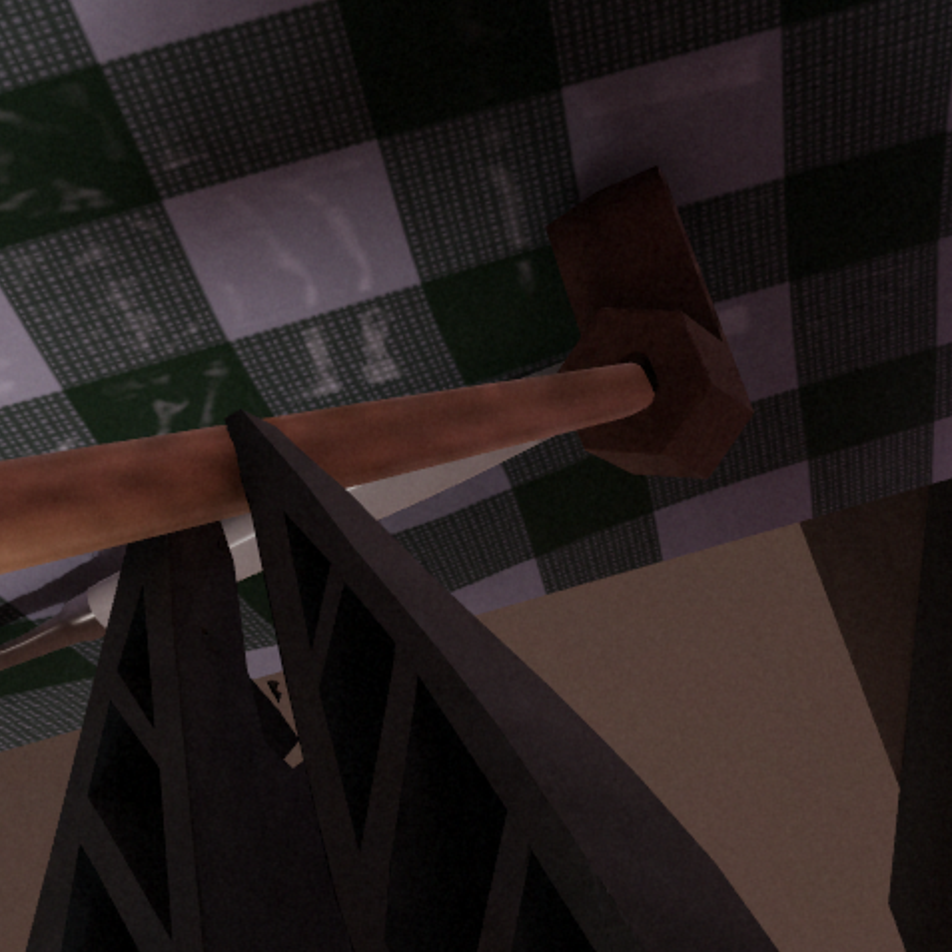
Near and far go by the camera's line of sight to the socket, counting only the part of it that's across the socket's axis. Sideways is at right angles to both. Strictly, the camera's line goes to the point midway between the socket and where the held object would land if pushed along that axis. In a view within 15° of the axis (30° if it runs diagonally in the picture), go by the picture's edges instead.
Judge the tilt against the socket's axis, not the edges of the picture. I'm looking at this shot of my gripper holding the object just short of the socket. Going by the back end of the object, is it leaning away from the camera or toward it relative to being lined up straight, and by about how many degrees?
Toward the camera, 13°

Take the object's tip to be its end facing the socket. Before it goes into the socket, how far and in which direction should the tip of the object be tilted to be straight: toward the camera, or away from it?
13° toward the camera

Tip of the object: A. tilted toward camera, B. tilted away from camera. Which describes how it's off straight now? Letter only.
B

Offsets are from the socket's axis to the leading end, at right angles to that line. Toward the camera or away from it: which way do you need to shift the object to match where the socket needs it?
Away

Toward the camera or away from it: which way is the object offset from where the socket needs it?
Toward

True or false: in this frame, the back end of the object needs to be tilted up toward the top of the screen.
True

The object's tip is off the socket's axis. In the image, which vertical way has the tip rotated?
Up

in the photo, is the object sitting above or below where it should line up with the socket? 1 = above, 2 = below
2

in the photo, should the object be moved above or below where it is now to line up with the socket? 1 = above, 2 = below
1
